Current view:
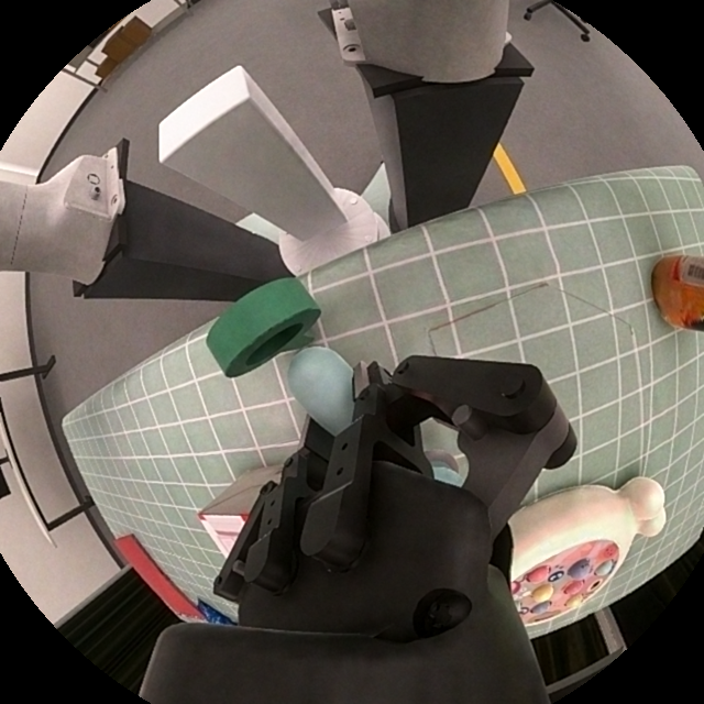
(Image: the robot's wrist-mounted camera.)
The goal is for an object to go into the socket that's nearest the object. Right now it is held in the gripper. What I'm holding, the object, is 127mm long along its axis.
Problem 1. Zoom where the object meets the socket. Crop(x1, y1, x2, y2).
crop(210, 270, 420, 480)
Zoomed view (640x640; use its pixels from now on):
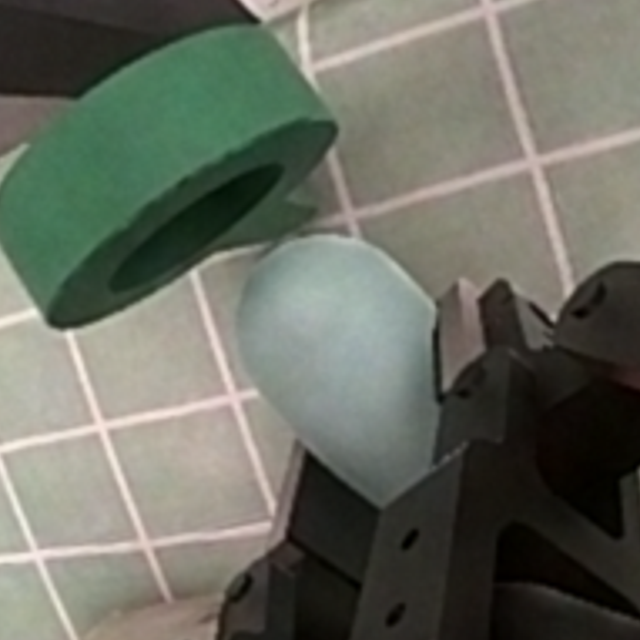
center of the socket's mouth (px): [197, 229]
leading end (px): [265, 258]
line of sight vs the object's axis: 78°
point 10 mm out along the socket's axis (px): [230, 277]
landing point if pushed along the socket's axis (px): [228, 206]
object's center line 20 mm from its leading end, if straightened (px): [334, 354]
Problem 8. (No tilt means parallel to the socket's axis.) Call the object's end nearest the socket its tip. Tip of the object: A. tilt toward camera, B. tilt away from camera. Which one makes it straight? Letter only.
A
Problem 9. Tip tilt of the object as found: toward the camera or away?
As found, the tip is tilted 4° away from the camera.
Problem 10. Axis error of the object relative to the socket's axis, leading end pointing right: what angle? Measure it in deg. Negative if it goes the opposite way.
-5
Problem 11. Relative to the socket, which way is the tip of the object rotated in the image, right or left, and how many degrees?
Left, 5 degrees
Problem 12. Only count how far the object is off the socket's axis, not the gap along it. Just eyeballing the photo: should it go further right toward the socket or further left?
It should go further left.
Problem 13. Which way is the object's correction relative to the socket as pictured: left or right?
Left
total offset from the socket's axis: 6.7 mm
